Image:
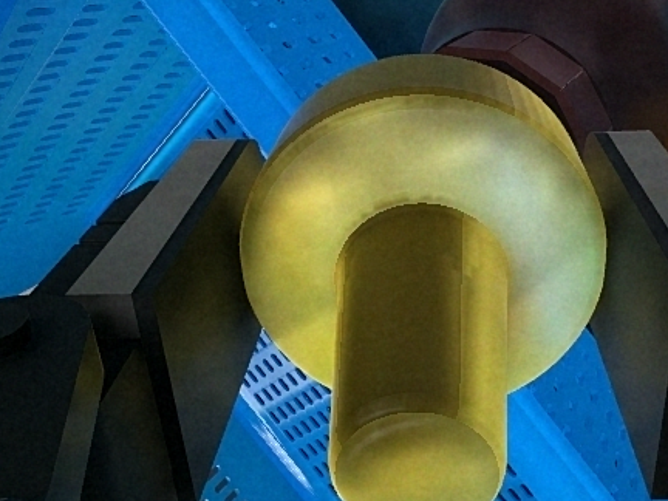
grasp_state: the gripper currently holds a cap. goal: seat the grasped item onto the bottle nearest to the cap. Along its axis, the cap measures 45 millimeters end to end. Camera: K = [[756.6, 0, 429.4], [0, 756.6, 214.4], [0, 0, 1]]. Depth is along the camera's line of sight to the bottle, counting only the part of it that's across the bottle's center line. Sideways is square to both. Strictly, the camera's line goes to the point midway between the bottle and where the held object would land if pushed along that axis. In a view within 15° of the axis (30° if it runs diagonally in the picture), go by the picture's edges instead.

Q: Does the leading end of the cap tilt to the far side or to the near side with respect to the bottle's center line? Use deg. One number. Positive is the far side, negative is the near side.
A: +18.2
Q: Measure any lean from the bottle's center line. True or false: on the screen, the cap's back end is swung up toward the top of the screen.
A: False
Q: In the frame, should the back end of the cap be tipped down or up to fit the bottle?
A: up
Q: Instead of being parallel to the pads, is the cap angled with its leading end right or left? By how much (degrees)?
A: 0.2 degrees right
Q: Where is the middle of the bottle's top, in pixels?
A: (476, 163)
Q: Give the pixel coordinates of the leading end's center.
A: (424, 211)
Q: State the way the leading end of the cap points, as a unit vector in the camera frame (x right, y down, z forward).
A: [0.01, -0.44, 0.90]
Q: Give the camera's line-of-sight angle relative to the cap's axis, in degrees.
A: 25.8
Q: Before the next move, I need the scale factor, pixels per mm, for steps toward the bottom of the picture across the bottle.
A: 6.9
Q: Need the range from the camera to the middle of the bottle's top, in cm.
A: 11.0 cm
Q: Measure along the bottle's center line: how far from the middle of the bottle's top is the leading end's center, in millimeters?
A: 17.6 mm
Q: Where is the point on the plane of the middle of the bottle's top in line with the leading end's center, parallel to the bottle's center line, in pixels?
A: (478, 162)
